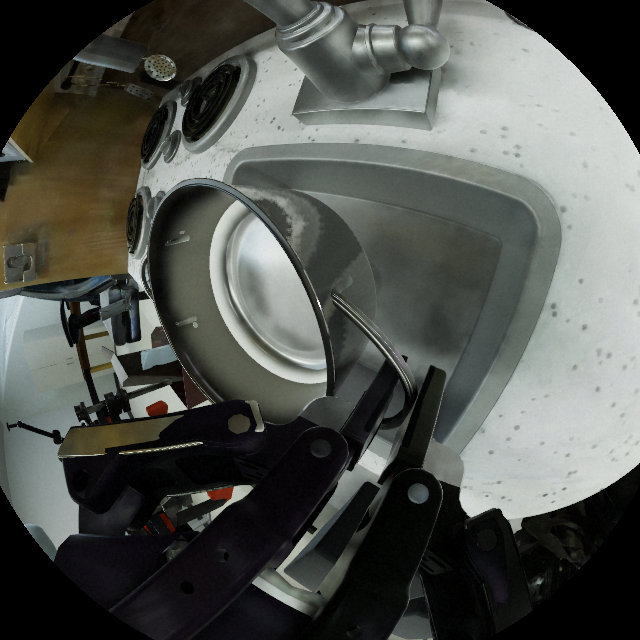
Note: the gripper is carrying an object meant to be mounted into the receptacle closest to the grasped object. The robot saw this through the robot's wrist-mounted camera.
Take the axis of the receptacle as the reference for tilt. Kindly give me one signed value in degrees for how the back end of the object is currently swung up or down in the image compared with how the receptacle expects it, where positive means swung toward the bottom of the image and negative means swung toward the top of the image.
+14°
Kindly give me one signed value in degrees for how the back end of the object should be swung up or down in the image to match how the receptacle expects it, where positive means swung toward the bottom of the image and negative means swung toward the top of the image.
-14°
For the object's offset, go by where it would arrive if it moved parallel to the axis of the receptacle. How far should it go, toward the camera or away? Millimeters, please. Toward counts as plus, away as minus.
+11.4 mm
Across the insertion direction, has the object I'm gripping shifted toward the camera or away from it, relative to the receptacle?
It has shifted away from the camera.
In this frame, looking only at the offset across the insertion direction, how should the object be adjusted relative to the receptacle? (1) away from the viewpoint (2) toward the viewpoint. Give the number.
2
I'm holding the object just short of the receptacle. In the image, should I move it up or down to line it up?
up
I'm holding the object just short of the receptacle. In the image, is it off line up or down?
down
